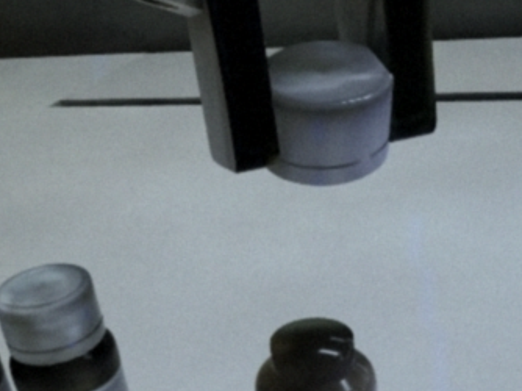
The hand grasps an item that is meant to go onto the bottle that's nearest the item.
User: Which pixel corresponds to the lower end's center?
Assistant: (322, 149)

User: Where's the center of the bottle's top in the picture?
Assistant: (311, 339)

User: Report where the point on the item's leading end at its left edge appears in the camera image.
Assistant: (257, 152)

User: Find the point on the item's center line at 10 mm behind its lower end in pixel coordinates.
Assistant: (323, 92)

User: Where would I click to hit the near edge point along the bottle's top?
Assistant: (312, 363)

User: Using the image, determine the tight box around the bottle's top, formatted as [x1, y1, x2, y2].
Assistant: [269, 317, 353, 363]

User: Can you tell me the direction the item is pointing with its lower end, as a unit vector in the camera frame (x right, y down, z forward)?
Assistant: [0.06, 0.66, 0.75]

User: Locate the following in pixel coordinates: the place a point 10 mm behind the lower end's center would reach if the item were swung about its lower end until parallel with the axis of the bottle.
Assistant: (318, 86)

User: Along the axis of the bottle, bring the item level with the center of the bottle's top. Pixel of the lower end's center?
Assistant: (334, 334)

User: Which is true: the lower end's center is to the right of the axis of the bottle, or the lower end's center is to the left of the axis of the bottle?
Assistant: Right

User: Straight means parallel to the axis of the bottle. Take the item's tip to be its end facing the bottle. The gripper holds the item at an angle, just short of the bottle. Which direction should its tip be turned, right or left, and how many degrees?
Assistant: Right, 3 degrees

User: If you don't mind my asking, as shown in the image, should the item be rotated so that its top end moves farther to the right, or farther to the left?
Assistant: Its top end should move 3° farther to the left.

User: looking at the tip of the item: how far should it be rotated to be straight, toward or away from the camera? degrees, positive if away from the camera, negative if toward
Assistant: -14°

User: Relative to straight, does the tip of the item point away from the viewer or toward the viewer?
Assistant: away

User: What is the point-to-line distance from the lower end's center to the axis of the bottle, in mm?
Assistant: 4.6
